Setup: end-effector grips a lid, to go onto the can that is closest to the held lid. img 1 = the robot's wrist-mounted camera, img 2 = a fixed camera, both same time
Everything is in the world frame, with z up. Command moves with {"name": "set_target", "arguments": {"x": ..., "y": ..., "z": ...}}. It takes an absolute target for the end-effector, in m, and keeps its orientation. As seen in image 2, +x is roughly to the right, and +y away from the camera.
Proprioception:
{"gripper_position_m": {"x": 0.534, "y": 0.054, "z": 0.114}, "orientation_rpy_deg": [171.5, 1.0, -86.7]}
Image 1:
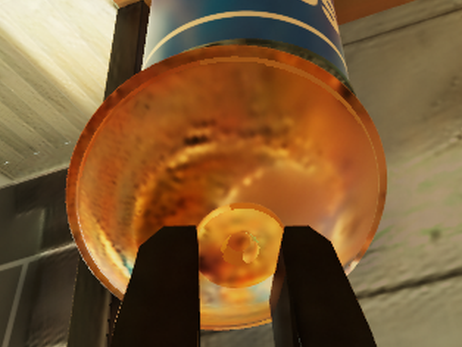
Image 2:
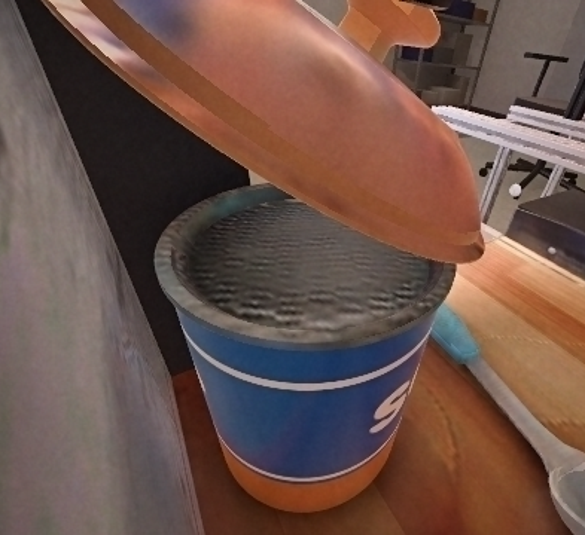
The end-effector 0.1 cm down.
{"name": "set_target", "arguments": {"x": 0.534, "y": 0.054, "z": 0.113}}
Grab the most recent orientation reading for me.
[171.5, 1.0, -86.7]
